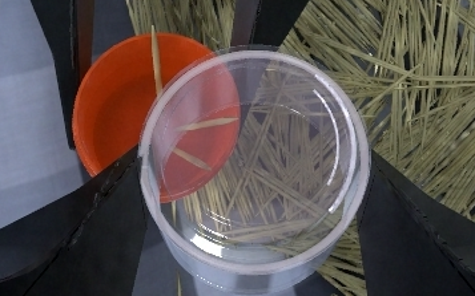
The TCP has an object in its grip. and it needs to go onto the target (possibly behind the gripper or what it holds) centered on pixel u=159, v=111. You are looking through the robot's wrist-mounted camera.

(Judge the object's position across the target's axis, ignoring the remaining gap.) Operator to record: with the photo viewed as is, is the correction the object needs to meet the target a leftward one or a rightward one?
Leftward
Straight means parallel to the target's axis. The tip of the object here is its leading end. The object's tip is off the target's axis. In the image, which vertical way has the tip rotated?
Down
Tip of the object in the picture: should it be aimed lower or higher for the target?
higher
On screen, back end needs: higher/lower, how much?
Lower, 14°
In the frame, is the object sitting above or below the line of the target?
Below
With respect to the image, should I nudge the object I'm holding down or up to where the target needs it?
up
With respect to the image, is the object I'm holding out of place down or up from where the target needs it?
down
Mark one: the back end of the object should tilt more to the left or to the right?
right
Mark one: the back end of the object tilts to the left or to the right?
left
